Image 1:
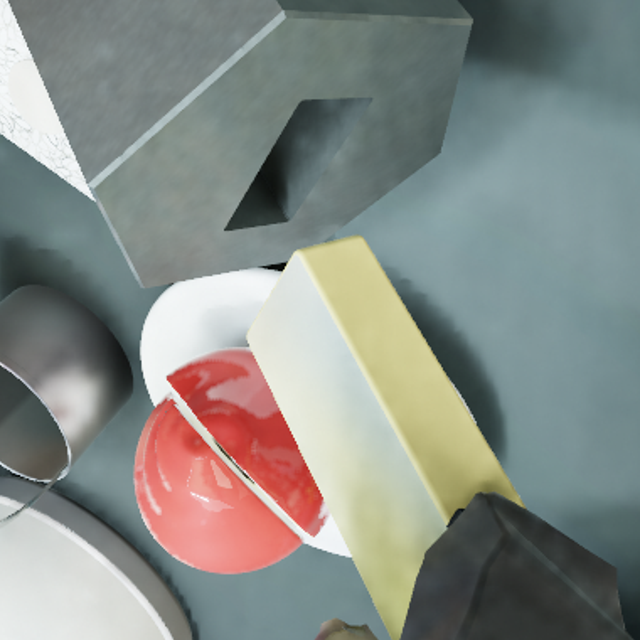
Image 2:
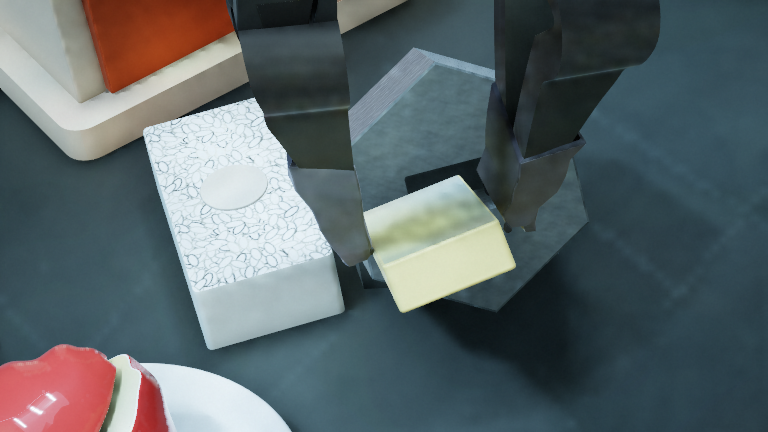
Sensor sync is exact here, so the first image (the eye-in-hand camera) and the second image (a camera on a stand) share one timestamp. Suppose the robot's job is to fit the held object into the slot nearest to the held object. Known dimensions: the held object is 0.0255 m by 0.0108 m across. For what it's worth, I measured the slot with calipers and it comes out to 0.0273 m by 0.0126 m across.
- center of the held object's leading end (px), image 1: (298, 286)
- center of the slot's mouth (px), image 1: (294, 168)
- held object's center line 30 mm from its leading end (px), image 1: (400, 475)
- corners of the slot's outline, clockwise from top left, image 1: (300, 99), (374, 97), (289, 221), (222, 231)
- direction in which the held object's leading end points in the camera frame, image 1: [-0.43, -0.79, 0.44]
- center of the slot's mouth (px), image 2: (466, 188)
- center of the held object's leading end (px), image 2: (416, 215)
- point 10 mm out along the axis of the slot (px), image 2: (471, 193)
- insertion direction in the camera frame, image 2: [-0.09, -0.13, 0.99]
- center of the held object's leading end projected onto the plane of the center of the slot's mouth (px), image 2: (411, 209)
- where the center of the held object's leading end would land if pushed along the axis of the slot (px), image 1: (265, 225)
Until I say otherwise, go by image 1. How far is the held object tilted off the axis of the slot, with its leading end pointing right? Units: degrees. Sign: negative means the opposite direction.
1
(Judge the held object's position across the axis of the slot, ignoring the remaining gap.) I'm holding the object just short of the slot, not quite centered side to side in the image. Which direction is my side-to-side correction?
Rightward.
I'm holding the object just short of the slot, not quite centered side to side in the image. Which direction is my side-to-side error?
Leftward.
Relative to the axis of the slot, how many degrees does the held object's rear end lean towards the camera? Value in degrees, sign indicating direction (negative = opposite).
-1
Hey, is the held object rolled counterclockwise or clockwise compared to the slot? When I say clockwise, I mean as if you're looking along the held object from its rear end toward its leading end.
counterclockwise
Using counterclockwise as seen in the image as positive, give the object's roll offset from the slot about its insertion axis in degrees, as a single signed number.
7
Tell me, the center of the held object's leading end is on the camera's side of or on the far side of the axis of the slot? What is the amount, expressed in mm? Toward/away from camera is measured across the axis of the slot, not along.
far side, 11.3 mm
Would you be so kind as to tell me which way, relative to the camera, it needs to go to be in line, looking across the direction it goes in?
Toward the camera
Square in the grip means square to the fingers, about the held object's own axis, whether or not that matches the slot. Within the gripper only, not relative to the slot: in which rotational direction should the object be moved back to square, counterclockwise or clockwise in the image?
Clockwise
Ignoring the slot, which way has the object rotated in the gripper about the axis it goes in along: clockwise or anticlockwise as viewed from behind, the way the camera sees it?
anticlockwise
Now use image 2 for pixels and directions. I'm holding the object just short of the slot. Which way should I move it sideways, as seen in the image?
Right.
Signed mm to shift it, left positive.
-12.9 mm
